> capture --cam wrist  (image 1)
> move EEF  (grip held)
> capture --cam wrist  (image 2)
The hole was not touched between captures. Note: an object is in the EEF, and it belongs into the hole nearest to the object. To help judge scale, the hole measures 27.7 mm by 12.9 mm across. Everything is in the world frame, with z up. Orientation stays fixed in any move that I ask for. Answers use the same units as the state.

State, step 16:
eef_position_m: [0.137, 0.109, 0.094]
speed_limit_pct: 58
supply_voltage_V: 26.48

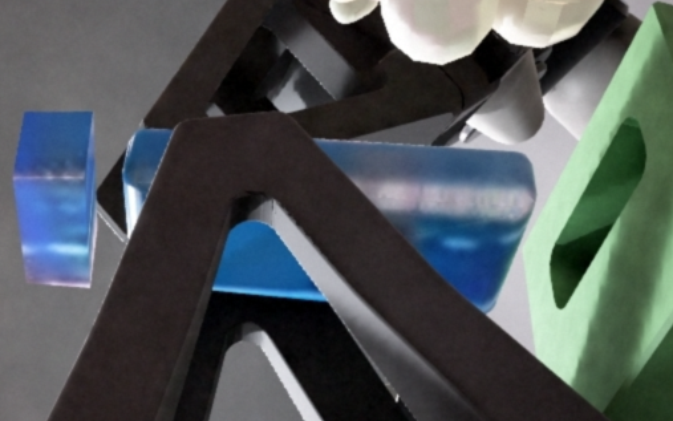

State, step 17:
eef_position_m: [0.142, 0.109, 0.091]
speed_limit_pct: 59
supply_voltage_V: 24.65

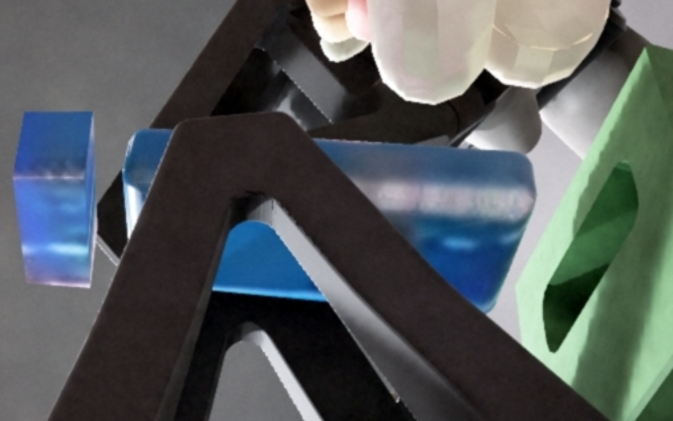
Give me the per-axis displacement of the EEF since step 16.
[0.005, 0.000, -0.003]
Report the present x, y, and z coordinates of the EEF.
[0.142, 0.109, 0.091]
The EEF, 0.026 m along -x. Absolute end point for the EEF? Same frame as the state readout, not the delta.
[0.116, 0.109, 0.091]
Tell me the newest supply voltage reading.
24.65 V
